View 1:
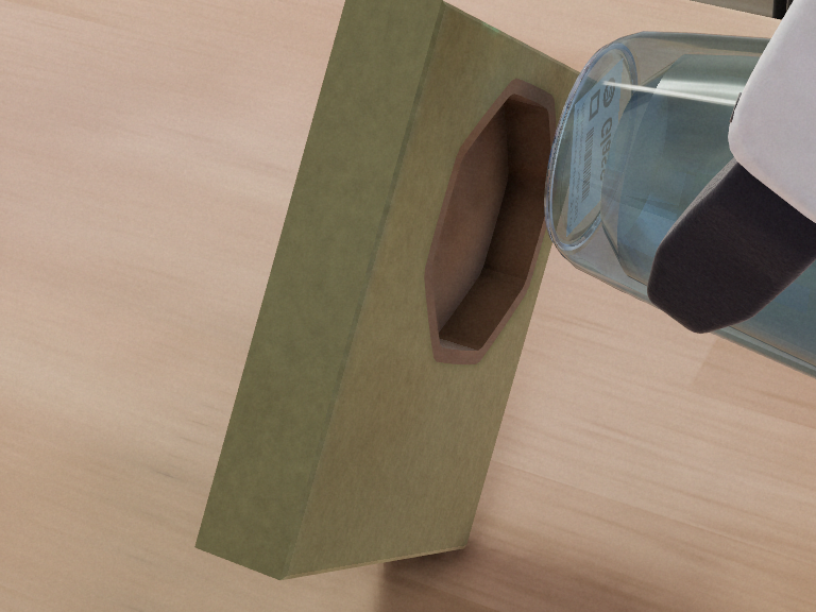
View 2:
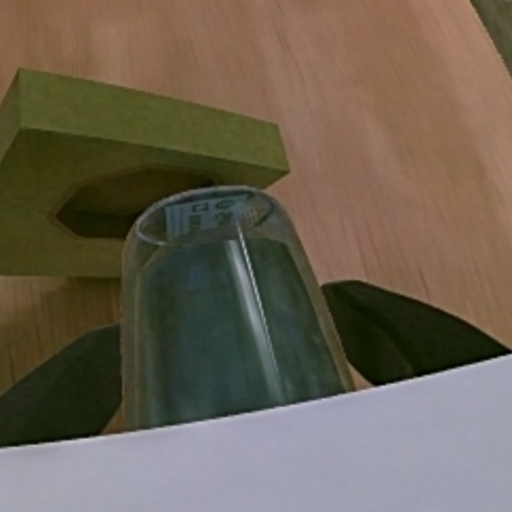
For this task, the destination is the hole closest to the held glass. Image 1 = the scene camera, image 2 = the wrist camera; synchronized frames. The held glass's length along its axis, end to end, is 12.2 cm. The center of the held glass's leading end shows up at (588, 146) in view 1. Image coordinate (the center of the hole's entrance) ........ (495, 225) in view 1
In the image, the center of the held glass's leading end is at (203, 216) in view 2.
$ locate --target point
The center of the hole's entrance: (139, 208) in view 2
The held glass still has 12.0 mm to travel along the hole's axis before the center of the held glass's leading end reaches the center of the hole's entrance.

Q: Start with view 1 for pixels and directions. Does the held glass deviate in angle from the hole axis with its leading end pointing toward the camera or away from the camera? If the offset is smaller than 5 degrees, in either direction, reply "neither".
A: neither

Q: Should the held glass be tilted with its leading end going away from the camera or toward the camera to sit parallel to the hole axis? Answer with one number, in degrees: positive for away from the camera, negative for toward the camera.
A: 0.5

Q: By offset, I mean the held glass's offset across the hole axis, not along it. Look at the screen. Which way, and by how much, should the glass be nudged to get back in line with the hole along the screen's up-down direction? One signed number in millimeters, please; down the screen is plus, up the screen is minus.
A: +22.0 mm

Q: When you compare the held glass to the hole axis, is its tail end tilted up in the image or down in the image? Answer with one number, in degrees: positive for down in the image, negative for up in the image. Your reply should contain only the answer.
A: 0.2

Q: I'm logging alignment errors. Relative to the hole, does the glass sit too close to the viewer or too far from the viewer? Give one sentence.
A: It sits too far from the viewer.
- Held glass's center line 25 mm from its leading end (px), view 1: (695, 174)
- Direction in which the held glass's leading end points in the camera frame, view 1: [-0.88, -0.28, 0.39]
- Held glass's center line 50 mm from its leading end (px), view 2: (233, 366)
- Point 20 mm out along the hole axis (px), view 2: (147, 261)
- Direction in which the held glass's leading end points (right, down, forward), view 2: [-0.19, -0.95, 0.25]
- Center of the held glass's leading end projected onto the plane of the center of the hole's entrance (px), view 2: (197, 183)
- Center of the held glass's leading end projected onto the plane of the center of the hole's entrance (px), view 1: (538, 133)
